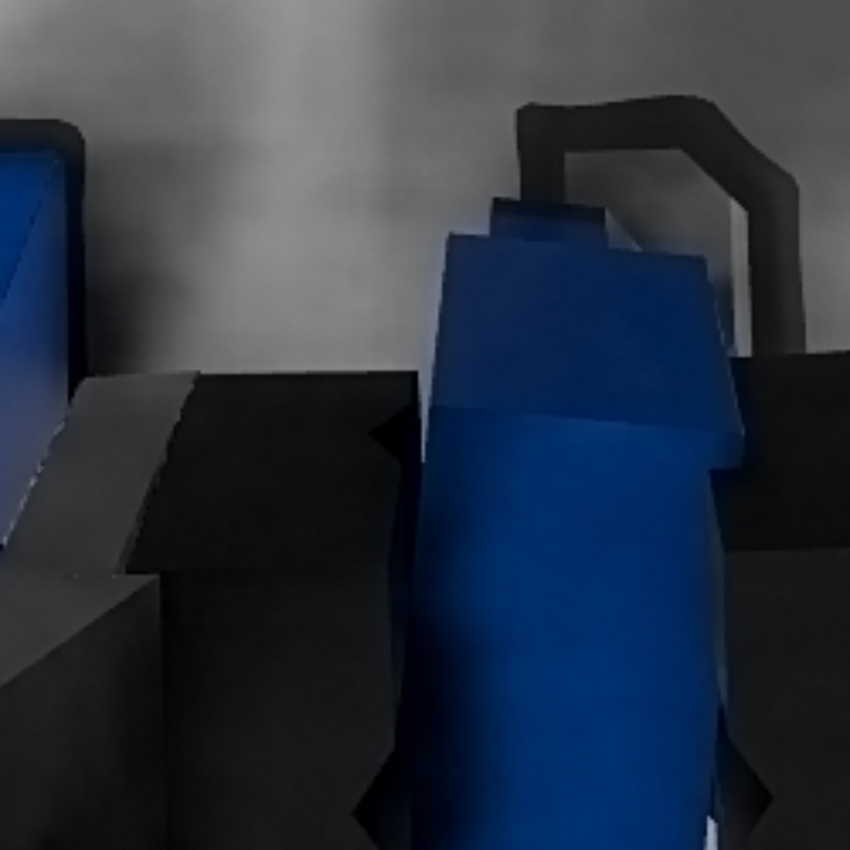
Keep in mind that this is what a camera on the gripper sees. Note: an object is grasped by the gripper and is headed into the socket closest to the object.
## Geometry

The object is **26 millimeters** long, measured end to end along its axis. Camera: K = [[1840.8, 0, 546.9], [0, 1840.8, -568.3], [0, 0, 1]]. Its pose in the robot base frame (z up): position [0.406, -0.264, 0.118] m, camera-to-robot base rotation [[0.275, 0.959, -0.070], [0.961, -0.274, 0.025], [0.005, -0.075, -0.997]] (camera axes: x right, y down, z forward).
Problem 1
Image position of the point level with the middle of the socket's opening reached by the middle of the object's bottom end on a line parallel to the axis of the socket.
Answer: (552, 336)
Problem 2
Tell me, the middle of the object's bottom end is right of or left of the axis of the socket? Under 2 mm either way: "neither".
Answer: left
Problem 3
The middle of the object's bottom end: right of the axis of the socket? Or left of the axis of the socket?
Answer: left
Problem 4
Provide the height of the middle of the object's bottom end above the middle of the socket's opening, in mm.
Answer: 3.1
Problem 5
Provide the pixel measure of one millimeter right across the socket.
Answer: 18.4
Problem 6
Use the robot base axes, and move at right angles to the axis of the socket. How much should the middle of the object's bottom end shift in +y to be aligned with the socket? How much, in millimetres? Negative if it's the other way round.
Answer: 5.8
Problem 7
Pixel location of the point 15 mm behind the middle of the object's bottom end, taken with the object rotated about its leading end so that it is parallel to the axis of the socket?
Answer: (556, 504)
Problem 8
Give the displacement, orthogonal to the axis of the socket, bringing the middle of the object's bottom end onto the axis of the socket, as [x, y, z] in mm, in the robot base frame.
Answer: [1.1, 5.8, 0.0]
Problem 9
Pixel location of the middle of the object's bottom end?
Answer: (553, 360)
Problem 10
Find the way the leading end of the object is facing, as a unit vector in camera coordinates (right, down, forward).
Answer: [-0.01, 0.01, 1.00]
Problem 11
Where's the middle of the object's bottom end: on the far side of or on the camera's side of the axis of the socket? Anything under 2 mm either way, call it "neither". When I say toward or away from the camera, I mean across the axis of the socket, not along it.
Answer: neither
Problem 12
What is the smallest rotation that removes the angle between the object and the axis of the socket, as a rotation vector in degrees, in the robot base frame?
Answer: [-1, -3, 0]
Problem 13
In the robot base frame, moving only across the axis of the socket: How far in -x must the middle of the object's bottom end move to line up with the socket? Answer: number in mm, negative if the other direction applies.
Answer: -1.1
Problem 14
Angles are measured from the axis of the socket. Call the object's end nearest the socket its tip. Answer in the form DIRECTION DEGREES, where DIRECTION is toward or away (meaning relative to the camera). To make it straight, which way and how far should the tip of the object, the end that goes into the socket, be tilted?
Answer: away 4
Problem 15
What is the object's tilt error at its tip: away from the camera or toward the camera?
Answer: The tip is off by 4° toward the camera.
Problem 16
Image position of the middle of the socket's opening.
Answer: (661, 325)
